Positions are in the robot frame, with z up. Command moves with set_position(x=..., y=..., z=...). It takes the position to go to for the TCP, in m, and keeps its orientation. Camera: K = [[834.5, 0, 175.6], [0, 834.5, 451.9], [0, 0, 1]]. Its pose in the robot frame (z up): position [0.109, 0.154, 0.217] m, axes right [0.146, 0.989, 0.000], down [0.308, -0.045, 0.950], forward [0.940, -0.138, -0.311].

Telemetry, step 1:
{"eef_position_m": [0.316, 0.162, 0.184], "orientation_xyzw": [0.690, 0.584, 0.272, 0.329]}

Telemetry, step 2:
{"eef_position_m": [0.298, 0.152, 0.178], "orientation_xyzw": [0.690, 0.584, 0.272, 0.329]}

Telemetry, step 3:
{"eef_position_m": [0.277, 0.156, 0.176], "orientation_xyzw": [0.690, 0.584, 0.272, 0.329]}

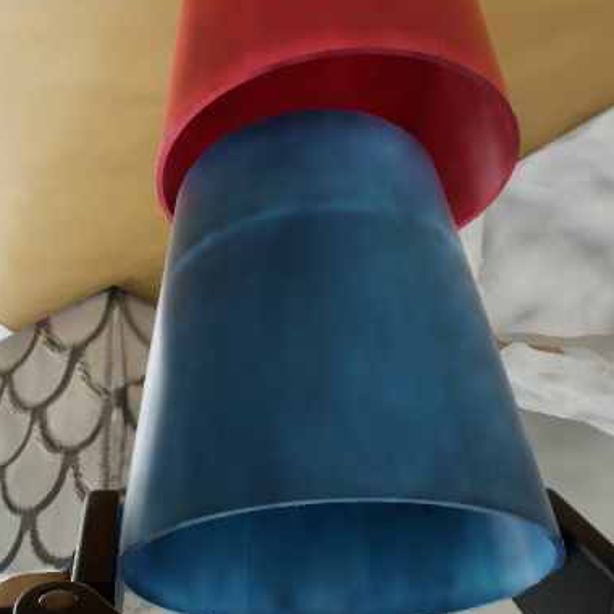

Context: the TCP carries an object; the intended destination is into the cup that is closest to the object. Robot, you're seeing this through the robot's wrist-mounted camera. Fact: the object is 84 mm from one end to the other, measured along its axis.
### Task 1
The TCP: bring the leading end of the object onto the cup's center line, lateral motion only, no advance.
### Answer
set_position(x=0.275, y=0.162, z=0.176)
